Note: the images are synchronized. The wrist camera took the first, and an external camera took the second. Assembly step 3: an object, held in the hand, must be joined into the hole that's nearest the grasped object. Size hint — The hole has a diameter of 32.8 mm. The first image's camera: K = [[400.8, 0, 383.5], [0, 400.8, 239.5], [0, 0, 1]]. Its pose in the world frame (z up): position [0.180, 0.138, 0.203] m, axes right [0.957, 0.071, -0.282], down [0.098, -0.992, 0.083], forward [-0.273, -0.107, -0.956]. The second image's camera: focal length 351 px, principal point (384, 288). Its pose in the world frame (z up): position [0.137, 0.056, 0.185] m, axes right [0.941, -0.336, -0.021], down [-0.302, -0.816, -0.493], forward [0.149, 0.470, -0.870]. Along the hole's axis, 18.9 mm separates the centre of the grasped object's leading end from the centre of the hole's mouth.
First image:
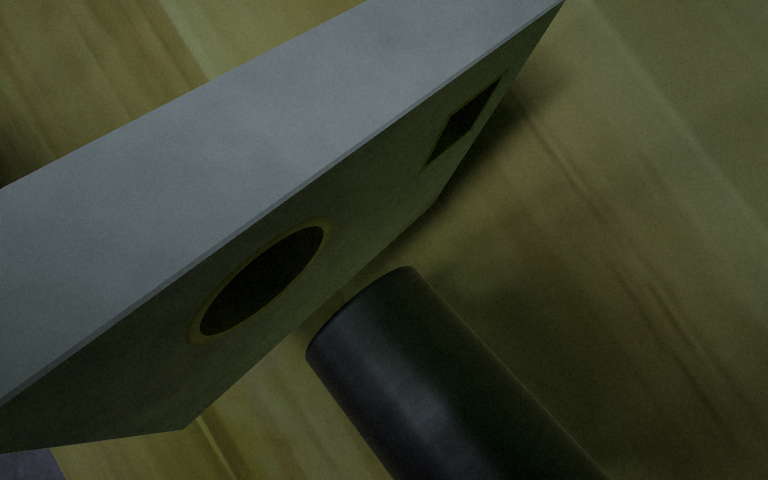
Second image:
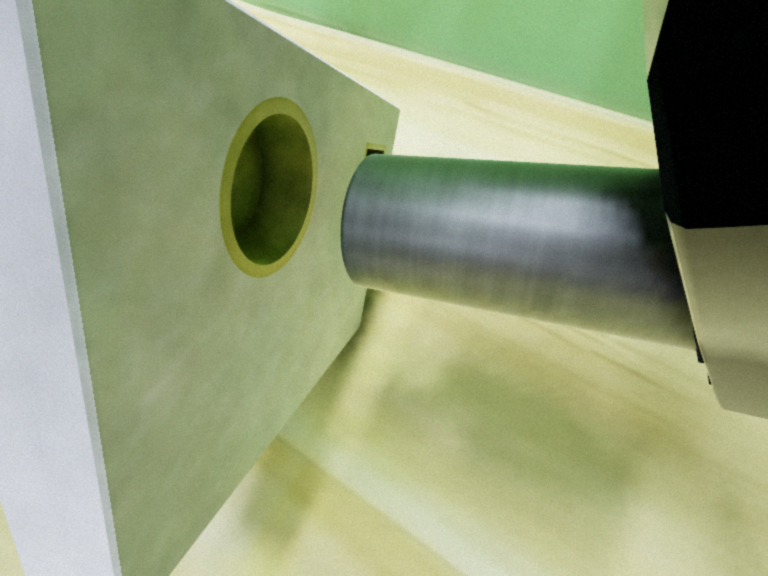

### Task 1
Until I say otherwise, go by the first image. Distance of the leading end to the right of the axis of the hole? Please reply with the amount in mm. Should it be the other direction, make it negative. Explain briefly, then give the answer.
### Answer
Leading end at (361, 312), hole at (267, 280)
Gap along the axis ≈ 18.9 mm
Pushed straight in, it lands at (305, 255)
Its miss has a component of 45.6 px right
Scale that way ≈ 4.51 px/mm
Offset = 45.6 / 4.51 = 10.1 mm
Answer: 10.1
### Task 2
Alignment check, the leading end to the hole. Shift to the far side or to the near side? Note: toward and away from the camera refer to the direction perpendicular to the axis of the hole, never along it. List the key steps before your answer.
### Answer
The first image: leading end at (361, 312), hole at (267, 280)
The second image: leading end at (370, 222), hole at (278, 194)
Let g be the gap along the axis, d the offset away from the first image's camera, and s the offset to the right in the first image
s ≈ 10.1 mm
In the first image it looks 19.6 mm out along the axis: 0.96 g + 0.27 d - 0.02 s = 19.6
In the second image it looks 1.4 mm across the axis (down is positive): 0.91 d - 0.4 s = 1.4
Solving: g = 18.9 mm, d = 6.0 mm
Answer: Near side
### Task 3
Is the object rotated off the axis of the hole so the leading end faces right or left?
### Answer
Right
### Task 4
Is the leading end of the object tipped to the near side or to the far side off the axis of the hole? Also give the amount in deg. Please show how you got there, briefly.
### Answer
If it were straight, the object would be seen about 87° from end-on
It's seen about 77° from end-on
Its back end leans 87 - 77 = 10° to the near side, so its leading end points to the far side
Answer: 10 deg to the far side
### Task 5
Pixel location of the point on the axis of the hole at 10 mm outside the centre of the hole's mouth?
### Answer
(298, 314)
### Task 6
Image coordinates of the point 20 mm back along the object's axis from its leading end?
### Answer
(419, 383)
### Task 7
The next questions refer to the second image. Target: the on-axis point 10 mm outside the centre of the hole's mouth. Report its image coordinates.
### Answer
(319, 204)
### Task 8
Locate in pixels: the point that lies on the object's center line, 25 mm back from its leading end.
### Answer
(472, 235)
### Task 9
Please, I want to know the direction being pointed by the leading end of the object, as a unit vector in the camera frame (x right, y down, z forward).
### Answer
[-0.93, -0.18, 0.33]
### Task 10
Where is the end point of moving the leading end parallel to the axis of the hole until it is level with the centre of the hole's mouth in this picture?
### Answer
(300, 205)
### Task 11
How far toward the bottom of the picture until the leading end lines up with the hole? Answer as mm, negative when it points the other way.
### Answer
-1.3
